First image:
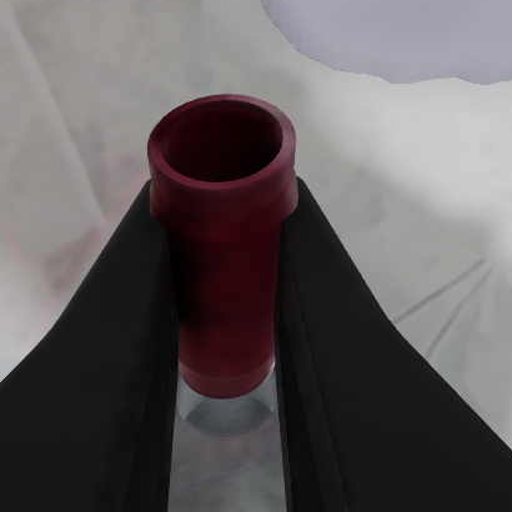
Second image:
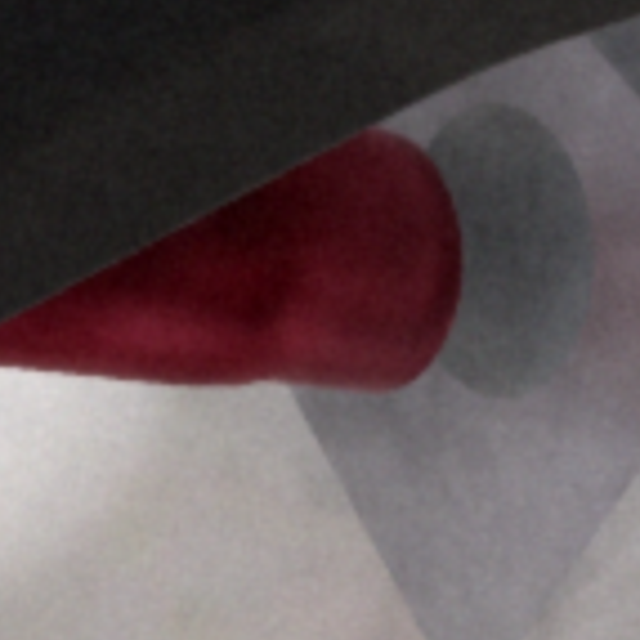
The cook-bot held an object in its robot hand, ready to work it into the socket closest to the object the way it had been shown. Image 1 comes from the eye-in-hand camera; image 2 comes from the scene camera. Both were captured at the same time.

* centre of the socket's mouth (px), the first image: [228, 390]
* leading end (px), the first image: [227, 360]
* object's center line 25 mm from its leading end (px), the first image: [225, 286]
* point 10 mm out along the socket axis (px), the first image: [228, 361]
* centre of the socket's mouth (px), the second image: [492, 247]
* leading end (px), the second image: [376, 258]
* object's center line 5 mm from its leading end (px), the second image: [298, 243]
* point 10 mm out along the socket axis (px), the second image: [336, 224]
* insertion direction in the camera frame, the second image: [0.71, 0.13, 0.70]
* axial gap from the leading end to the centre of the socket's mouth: 6.2 mm
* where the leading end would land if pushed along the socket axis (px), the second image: [470, 271]
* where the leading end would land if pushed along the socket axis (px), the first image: [227, 378]
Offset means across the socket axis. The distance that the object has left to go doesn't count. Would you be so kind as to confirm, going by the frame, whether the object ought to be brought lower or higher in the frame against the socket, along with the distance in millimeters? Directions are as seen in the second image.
Higher, 1.4 mm
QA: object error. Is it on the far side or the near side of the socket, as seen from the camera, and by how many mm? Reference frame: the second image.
Far side, 1.5 mm
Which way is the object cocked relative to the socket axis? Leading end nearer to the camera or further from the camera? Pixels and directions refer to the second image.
further
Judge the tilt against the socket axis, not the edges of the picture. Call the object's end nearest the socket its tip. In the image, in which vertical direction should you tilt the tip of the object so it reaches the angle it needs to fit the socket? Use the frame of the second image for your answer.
Up
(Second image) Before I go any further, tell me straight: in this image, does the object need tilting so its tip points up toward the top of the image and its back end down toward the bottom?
Yes
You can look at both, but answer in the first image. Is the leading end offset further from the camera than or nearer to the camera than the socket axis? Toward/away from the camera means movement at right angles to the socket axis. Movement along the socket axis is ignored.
further
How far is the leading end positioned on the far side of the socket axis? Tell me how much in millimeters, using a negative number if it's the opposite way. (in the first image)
2.1
